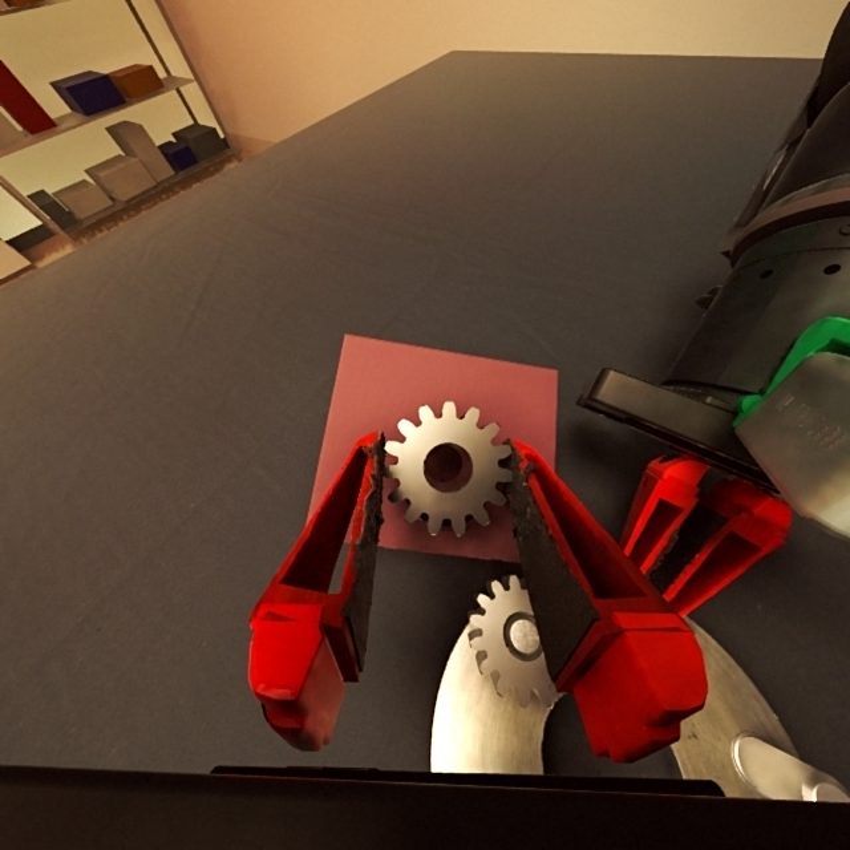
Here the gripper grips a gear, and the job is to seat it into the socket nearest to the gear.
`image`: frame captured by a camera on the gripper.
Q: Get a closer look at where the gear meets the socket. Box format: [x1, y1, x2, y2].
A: [320, 370, 540, 590]
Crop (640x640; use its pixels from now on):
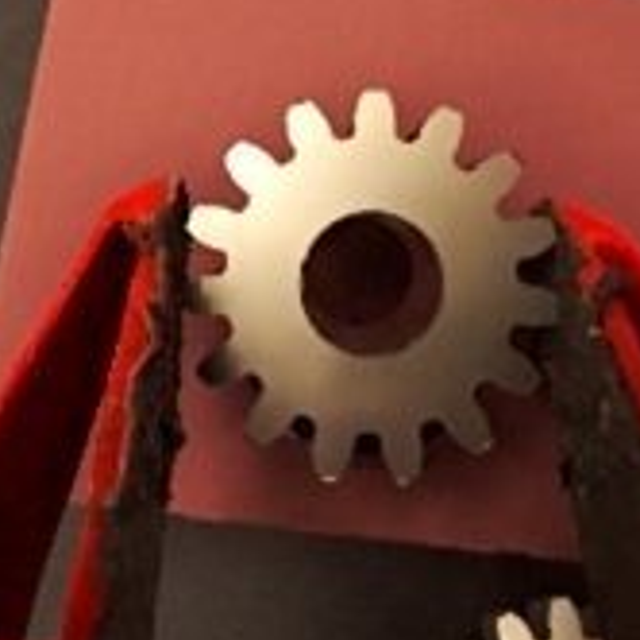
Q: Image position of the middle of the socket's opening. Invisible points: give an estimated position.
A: [387, 313]
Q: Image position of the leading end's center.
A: [358, 270]
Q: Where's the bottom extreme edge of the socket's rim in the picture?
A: [390, 473]
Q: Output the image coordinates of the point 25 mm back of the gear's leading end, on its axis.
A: [371, 283]
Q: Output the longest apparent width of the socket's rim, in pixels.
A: 307 px
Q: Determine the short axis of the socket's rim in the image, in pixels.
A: 293 px
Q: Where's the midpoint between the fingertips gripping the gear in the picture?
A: [364, 235]
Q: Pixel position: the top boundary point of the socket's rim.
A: [384, 164]
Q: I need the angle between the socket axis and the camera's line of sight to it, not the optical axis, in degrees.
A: 12 degrees
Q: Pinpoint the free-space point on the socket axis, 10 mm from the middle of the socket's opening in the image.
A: [402, 311]
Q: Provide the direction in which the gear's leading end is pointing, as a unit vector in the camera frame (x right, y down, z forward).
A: [0.01, 0.08, 1.00]
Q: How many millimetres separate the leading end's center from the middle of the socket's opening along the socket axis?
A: Unclear when looking along the axis: probably 0 to 13 mm. A side view would settle it.
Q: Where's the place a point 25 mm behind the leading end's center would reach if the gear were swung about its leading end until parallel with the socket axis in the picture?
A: [397, 254]
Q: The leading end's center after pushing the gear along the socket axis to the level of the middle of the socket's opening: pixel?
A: [349, 274]
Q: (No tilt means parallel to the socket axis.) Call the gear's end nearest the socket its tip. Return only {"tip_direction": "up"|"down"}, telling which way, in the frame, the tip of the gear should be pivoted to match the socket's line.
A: {"tip_direction": "down"}
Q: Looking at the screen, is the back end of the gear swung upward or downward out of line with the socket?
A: downward
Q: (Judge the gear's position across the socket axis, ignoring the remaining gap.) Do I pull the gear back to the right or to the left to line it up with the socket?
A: right
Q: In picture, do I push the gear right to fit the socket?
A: Yes
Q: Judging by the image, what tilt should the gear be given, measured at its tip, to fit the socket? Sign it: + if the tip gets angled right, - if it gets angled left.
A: -7°
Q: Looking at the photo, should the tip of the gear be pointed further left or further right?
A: It should be pointed further left.
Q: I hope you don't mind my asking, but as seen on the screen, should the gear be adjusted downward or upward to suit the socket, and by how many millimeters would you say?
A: Downward, 6 mm
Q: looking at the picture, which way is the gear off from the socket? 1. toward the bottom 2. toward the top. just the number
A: 2
